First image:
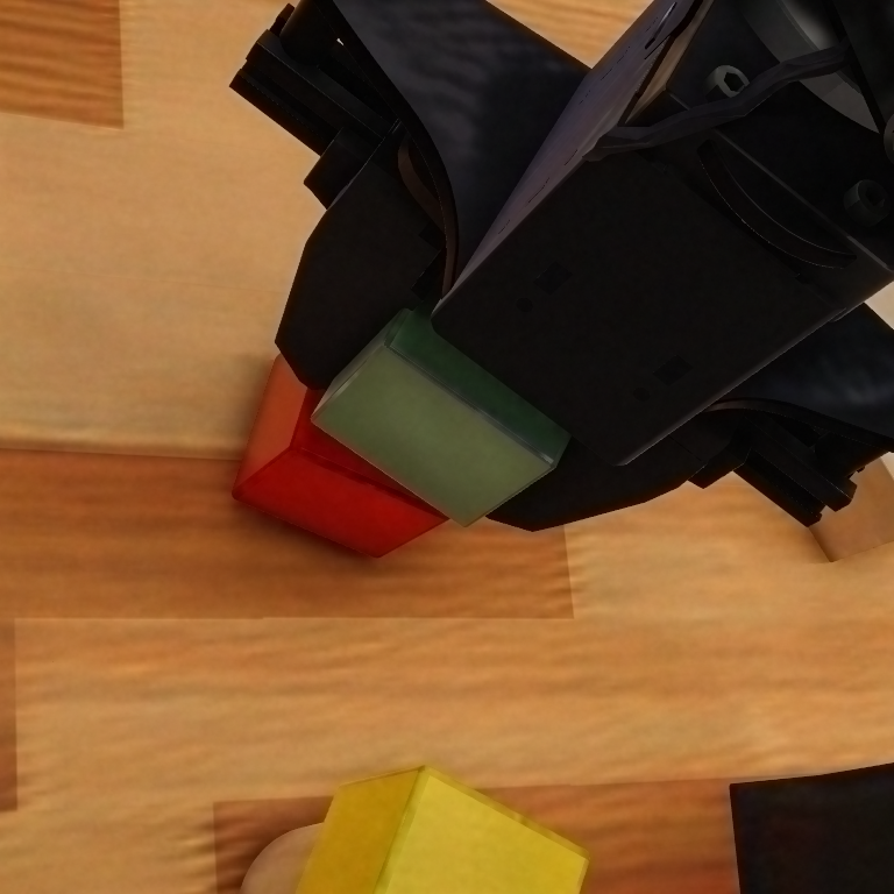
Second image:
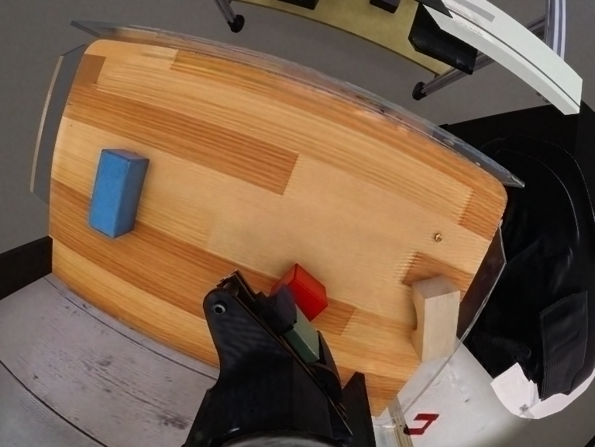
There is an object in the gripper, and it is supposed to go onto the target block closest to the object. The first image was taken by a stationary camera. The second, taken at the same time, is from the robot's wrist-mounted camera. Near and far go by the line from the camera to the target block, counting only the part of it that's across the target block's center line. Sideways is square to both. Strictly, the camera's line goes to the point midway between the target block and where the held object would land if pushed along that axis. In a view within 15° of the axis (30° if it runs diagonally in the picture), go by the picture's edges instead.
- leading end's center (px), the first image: x=427, y=404
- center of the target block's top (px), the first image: x=396, y=407
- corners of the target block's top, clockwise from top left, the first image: x=338, y=294, x=493, y=367, x=454, y=521, x=290, y=451
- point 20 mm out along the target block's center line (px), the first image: x=451, y=368
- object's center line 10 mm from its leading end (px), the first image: x=456, y=379
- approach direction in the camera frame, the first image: [-0.45, 0.28, 0.85]
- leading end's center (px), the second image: x=285, y=327
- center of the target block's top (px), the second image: x=296, y=306
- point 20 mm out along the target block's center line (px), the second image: x=295, y=323
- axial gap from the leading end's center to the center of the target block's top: 19.4 mm
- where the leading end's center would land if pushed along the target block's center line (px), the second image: x=287, y=311
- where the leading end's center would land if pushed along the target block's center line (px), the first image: x=375, y=440

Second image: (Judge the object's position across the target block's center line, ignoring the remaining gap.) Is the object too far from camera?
Yes

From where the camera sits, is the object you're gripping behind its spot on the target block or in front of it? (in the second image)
Behind

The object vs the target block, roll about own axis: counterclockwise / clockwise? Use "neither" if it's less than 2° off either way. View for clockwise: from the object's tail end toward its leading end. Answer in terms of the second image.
clockwise

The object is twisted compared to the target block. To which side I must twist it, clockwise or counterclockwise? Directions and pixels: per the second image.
Counterclockwise

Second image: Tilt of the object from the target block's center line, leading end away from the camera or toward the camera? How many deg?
away, 3.7°

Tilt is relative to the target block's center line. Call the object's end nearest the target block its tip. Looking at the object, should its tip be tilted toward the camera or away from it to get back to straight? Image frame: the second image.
toward
